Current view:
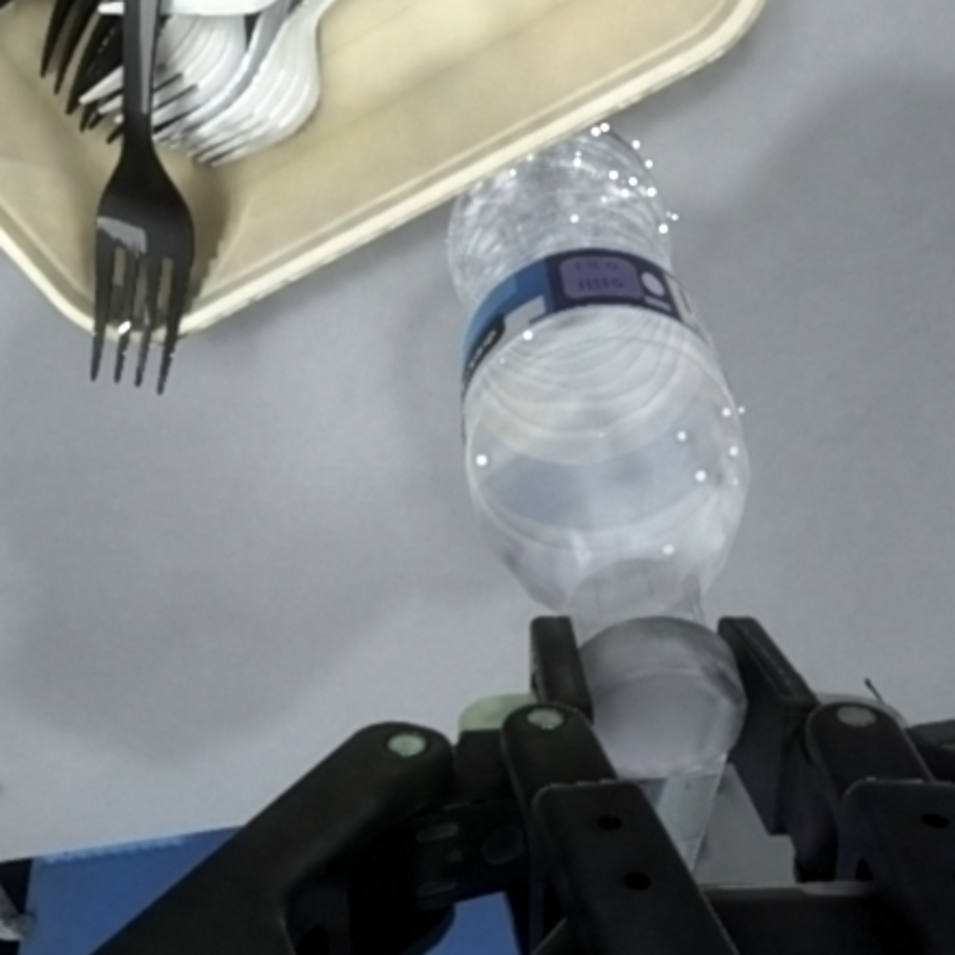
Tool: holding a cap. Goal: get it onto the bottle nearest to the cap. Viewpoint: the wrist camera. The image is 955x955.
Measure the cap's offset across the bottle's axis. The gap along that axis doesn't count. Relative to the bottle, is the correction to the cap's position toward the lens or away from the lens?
Toward the lens

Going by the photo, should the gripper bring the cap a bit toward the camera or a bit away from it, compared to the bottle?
A bit toward the camera, 2.0 mm.
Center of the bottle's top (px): [643, 643]
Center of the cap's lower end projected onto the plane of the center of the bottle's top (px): [643, 650]
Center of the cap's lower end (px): [648, 672]
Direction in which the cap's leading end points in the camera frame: [-0.03, -0.64, 0.77]
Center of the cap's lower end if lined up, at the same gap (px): [647, 665]
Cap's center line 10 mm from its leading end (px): [657, 718]
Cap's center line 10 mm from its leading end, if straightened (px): [658, 719]
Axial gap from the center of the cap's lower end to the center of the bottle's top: 5.1 mm
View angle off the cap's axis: 50.1°

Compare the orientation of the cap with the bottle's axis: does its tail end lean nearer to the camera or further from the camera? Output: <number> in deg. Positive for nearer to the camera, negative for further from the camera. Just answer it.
0.7
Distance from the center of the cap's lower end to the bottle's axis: 2.0 mm
